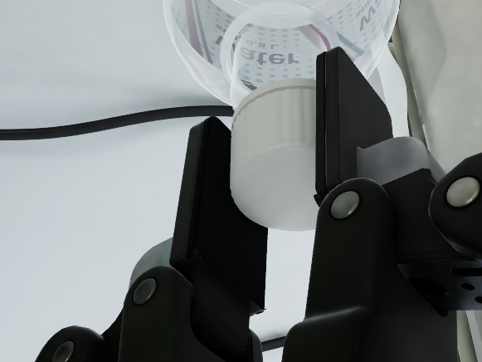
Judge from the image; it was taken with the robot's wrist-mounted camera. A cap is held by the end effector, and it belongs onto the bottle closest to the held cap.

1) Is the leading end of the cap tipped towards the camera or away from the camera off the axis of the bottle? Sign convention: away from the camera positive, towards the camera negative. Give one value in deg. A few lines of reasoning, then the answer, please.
If it were straight, the cap would be seen about 34° from end-on
It's seen about 45° from end-on
Its back end leans 45 - 34 = 11° away from the camera, so its leading end points towards the camera
So: -11
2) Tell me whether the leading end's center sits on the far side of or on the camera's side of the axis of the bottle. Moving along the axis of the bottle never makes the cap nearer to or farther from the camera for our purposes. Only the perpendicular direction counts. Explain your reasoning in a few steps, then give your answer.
Leading end at (296, 127), bottle at (280, 96)
Gap along the axis ≈ 8.7 mm
Pushed straight on, it lands at (296, 105)
Its miss has a component of 9.3 px away from the camera
Scale that way ≈ 3.88 px/mm
Offset = 9.3 / 3.88 = 2.4 mm
So: Far side
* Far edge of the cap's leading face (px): (296, 170)
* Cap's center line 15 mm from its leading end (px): (298, 180)
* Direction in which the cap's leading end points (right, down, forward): [-0.03, -0.73, 0.69]
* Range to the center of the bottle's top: 17.2 cm
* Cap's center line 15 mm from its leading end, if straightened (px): (298, 170)
